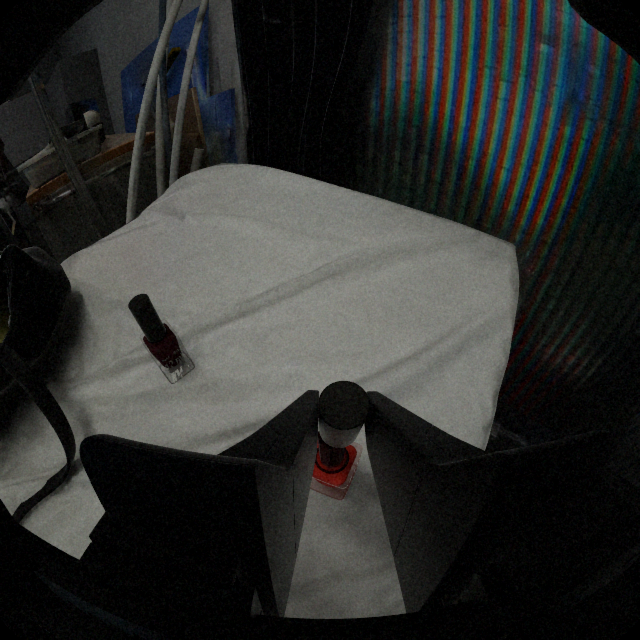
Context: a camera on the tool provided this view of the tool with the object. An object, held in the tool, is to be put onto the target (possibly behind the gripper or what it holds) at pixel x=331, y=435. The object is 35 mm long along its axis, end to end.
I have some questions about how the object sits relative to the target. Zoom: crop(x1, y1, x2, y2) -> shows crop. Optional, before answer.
crop(270, 350, 380, 460)
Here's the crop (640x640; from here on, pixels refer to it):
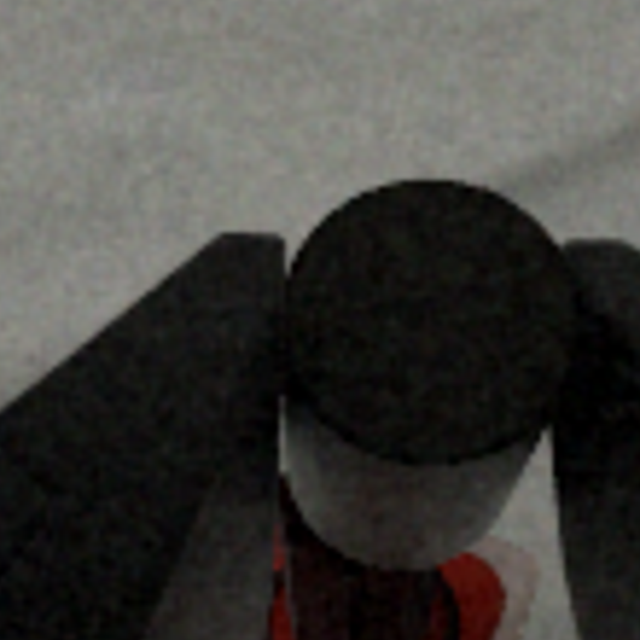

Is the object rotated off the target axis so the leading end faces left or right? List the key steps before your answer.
Leading end at (401, 458)
30 mm back along its center line: (426, 339)
If it were straight, that would be at (413, 260)
The difference has a component of 15.2 px right
At about 17.32 px/mm, that's 15.2 / 17.32 = 0.9 mm
Its back end leans asin(0.9 / 30) = 2° that way, so its leading end points left
Answer: Left

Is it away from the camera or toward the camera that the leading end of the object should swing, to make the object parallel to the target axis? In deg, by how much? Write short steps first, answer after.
Leading end at (401, 458)
30 mm back along its center line: (426, 339)
If it were straight, that would be at (413, 260)
The difference has a component of 75.9 px toward the camera
At about 15.11 px/mm, that's 75.9 / 15.11 = 5.0 mm
Its back end leans asin(5.0 / 30) = 10° that way, so its leading end points away from the camera
Answer: 10 degrees toward

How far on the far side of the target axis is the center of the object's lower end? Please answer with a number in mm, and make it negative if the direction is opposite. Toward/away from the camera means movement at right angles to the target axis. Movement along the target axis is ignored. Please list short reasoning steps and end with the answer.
Leading end at (401, 458), target at (359, 498)
Gap along the axis ≈ 3.6 mm
Pushed straight on, it lands at (400, 476)
Its miss has a component of 22.6 px away from the camera
Scale that way ≈ 12.21 px/mm
Offset = 22.6 / 12.21 = 1.9 mm
Answer: 1.9

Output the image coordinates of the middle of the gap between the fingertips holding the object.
(393, 318)

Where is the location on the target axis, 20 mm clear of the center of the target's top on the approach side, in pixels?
(360, 385)

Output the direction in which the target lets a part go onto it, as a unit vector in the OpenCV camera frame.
[0.03, 0.69, 0.72]

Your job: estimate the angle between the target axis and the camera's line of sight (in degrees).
22

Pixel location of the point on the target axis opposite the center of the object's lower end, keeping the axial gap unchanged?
(359, 480)
